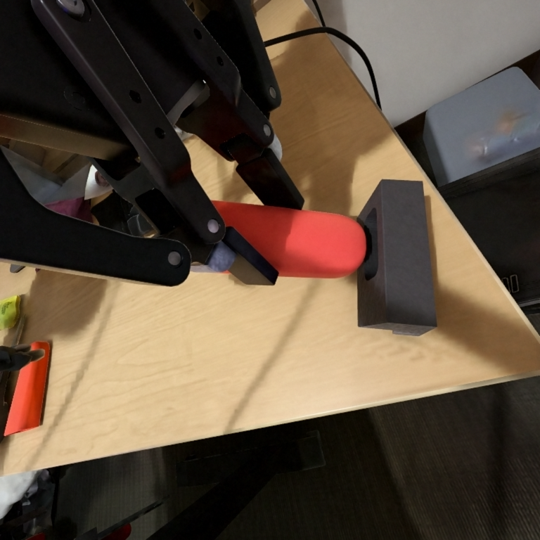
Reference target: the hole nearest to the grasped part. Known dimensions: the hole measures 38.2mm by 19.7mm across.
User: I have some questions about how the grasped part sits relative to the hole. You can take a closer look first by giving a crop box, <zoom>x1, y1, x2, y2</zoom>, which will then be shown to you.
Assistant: <zoom>190, 160, 400, 370</zoom>
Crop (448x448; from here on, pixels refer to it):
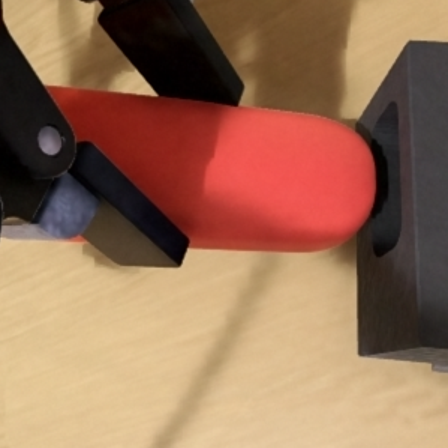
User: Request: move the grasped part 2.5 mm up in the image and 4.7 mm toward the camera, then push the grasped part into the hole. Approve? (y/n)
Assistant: No. Twist the grasped part 5° clockwise, as seen from its back end. Then make that move, and guide it straight in.
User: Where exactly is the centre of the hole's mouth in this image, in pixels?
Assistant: (384, 179)
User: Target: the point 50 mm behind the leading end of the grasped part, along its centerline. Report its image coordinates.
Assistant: (178, 173)
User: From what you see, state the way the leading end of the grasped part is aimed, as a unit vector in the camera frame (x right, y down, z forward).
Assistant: [0.99, 0.09, -0.06]
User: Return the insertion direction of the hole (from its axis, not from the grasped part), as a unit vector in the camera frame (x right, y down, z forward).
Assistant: [0.99, 0.08, -0.07]
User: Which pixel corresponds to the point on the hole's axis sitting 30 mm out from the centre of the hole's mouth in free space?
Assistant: (265, 171)
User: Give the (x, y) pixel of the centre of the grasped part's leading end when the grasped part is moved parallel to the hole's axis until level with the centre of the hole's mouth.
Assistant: (377, 189)
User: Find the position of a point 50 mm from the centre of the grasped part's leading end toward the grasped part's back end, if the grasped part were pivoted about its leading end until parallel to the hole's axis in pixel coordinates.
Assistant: (178, 175)
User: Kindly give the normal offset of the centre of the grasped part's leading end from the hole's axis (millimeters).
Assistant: 5.3 mm
